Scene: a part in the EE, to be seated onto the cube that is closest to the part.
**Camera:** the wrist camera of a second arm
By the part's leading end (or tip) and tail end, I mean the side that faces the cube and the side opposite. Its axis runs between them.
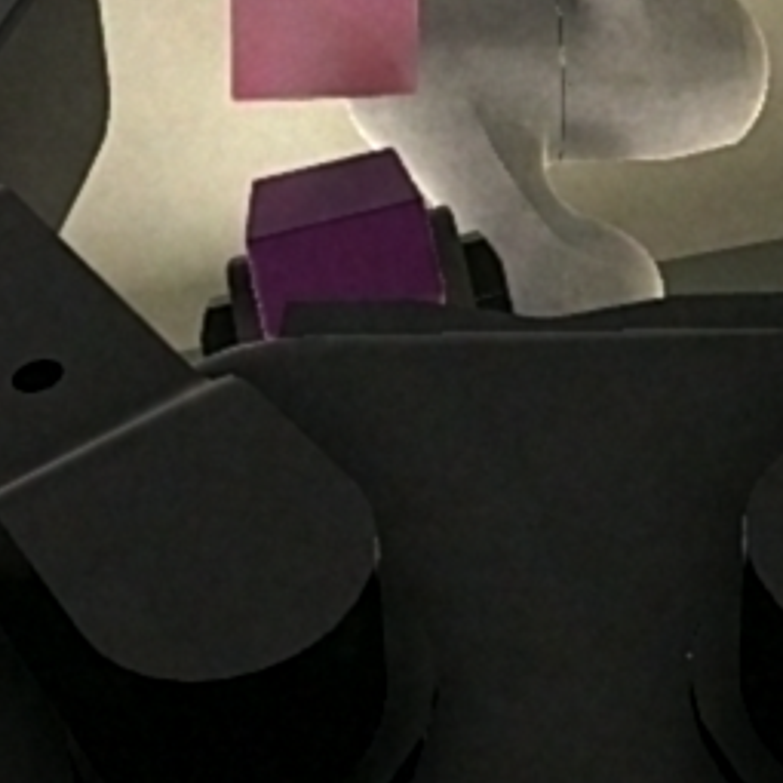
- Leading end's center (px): [327, 187]
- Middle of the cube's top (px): [324, 85]
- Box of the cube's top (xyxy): [228, 69, 420, 105]
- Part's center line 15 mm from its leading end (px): [344, 265]
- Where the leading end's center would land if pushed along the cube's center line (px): [325, 86]
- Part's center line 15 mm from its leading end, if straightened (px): [329, 266]
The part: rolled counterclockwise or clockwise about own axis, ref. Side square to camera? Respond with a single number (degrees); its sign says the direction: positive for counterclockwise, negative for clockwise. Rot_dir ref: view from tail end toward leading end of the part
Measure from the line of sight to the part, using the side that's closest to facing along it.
0
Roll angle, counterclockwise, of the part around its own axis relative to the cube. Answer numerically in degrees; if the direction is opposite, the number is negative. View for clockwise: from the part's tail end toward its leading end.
-2
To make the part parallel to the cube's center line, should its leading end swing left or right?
Right
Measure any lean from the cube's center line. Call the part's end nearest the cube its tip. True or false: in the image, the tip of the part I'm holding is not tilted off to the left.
False
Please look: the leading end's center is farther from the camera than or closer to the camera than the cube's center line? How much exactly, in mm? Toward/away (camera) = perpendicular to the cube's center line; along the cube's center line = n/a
Unclear from this view: probably between 9.0 mm closer and 7.0 mm farther. A closer look or another angle would help.
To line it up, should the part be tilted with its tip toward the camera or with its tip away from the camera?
Tilt it 2° with its tip toward the camera.
